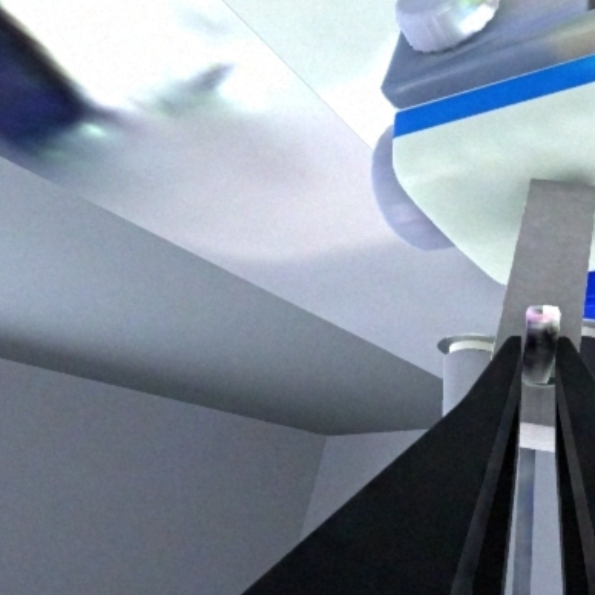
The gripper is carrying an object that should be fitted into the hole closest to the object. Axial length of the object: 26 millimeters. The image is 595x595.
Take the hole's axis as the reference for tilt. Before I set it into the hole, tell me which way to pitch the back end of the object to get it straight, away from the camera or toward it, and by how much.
Toward the camera by 14°
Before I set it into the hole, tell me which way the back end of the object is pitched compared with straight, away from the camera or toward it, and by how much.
Away from the camera by 14°
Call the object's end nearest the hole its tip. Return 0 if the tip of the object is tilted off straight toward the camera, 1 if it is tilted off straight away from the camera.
0
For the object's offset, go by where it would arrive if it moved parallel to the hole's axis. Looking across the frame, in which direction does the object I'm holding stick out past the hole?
To the left.
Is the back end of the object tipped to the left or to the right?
right
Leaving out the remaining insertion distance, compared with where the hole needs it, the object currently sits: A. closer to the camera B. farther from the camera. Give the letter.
A
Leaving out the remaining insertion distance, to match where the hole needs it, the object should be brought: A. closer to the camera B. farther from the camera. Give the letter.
B
